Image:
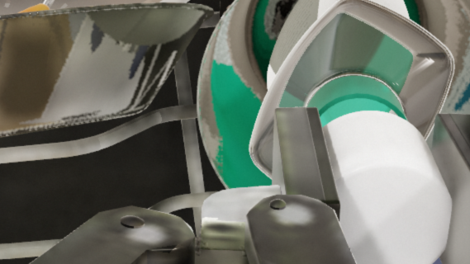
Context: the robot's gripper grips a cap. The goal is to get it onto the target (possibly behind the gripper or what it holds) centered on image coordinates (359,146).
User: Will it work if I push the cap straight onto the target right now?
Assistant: No. Swing the cap's tail end 3.2° left and 13.2° towards the camera, pivoting on its leading end. Shift the cap 0.2 cm towards the camera. Then push it straight on.
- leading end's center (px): (365, 169)
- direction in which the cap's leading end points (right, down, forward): [-0.02, -0.38, 0.93]
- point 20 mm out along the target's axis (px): (366, 180)
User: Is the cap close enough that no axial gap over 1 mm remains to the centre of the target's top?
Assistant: no
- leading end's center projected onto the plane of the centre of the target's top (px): (362, 154)
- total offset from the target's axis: 0.2 cm
